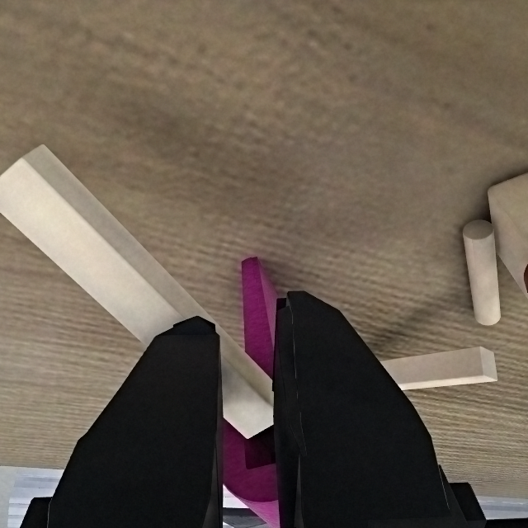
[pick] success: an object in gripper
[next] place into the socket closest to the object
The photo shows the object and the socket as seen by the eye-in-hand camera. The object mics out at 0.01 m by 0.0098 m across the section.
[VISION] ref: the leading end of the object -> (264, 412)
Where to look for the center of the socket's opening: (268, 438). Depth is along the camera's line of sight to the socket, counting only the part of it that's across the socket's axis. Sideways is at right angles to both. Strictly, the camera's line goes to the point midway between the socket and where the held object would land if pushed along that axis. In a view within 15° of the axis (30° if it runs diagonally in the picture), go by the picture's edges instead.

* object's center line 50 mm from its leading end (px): (99, 252)
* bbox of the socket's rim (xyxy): [242, 408, 296, 470]
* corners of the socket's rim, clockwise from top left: (242, 420), (288, 408), (296, 457), (246, 470)
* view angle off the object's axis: 54 degrees
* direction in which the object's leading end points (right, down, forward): [0.59, 0.70, 0.39]
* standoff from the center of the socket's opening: 0.008 m
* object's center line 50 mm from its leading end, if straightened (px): (150, 266)
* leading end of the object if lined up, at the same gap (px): (255, 423)
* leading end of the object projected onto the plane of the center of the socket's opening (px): (276, 428)

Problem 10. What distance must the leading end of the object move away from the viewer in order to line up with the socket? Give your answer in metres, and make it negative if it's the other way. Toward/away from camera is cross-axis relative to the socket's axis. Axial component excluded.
0.000

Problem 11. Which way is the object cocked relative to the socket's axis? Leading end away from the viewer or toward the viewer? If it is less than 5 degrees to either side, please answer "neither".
toward

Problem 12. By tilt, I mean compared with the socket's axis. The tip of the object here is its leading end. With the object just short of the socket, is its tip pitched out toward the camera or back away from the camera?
Out toward the camera

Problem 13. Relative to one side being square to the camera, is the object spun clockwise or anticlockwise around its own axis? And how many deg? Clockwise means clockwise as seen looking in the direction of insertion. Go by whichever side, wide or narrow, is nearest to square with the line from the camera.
clockwise, 29 degrees

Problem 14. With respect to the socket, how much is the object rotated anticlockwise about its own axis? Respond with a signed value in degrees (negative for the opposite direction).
6

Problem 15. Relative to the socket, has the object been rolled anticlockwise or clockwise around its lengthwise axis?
anticlockwise
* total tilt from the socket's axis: 22 degrees
